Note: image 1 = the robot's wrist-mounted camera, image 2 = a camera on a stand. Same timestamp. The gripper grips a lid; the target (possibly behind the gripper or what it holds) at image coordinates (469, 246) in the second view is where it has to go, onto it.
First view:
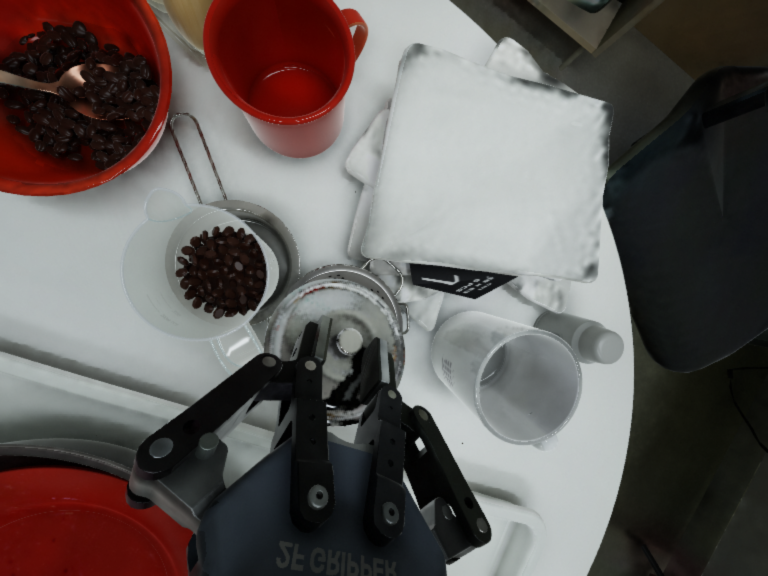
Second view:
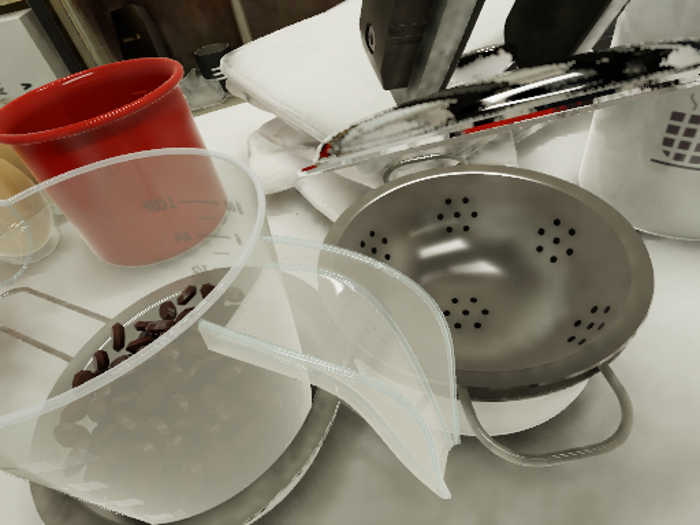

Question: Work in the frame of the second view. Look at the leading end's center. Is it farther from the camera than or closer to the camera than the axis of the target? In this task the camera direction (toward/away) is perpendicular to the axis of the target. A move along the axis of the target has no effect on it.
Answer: Closer
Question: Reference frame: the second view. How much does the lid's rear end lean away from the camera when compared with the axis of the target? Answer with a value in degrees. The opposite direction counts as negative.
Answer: 28
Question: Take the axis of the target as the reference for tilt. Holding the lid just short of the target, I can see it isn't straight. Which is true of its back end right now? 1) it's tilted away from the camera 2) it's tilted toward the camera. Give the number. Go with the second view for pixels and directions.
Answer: 1
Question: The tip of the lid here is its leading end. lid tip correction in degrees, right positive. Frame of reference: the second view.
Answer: -12
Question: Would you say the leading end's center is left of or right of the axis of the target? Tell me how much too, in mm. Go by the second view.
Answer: Right, 3.6 mm
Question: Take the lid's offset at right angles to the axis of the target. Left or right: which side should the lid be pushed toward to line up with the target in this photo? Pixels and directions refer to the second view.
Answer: left
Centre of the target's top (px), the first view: (341, 328)
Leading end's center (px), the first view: (341, 346)
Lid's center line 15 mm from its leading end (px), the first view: (349, 342)
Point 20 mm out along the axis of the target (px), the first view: (342, 333)
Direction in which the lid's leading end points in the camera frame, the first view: [-0.44, 0.35, 0.82]
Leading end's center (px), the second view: (489, 133)
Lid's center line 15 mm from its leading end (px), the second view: (480, 69)
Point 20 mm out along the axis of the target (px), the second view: (471, 195)
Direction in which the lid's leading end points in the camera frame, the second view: [0.22, 0.95, 0.21]
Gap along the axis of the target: 40.7 mm
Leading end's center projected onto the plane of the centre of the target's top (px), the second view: (480, 253)
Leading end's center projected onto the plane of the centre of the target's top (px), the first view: (340, 333)
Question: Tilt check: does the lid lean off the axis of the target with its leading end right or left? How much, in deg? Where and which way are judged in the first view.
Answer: Left, 18 degrees
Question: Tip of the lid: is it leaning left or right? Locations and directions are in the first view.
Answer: Left.
